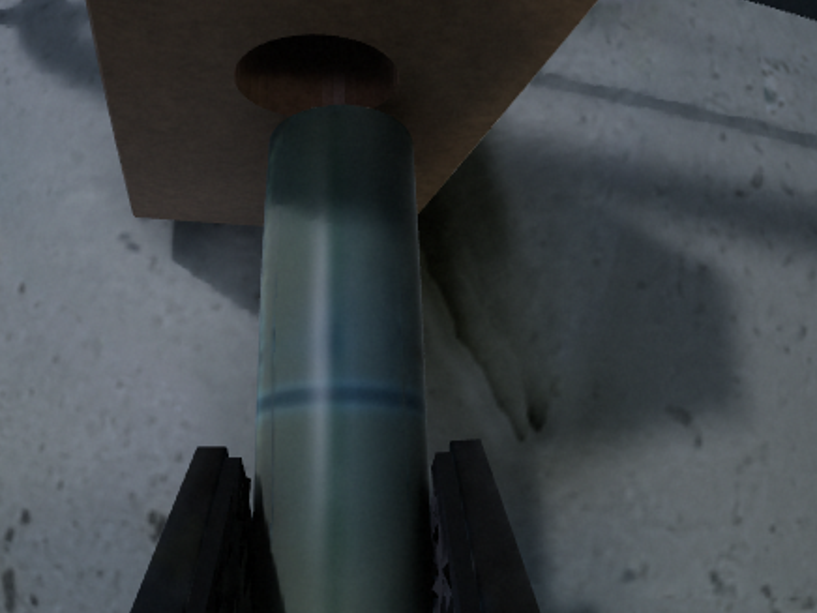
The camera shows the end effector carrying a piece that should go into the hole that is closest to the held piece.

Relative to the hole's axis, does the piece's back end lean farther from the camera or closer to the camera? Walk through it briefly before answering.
If it were straight, the piece would be seen about 65° from end-on
It's seen about 57° from end-on
Its back end leans 65 - 57 = 8° closer to the camera, so its leading end points farther from the camera
So: Closer
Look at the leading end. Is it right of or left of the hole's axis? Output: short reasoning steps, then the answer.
Leading end at [341, 145], hole at [316, 80]
Gap along the axis ≈ 4.4 mm
Pushed straight in, it lands at [341, 122]
Its miss has a component of 25.6 px right
Scale that way ≈ 6.19 px/mm
Offset = 25.6 / 6.19 = 4.1 mm
So: Right
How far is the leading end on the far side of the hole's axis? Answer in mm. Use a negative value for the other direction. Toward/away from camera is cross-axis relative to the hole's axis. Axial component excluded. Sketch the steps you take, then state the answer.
Leading end at [341, 145], hole at [316, 80]
Gap along the axis ≈ 4.4 mm
Pushed straight in, it lands at [341, 122]
Its miss has a component of 41.2 px farther from the camera
Scale that way ≈ 2.97 px/mm
Offset = 41.2 / 2.97 = 13.9 mm
So: 13.9
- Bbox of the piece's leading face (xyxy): [269, 102, 413, 182]
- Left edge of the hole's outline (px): [234, 80]
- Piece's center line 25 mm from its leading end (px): [340, 284]
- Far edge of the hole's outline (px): [316, 118]
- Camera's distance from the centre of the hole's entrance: 11.0 cm
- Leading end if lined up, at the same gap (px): [315, 105]
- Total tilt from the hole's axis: 8°
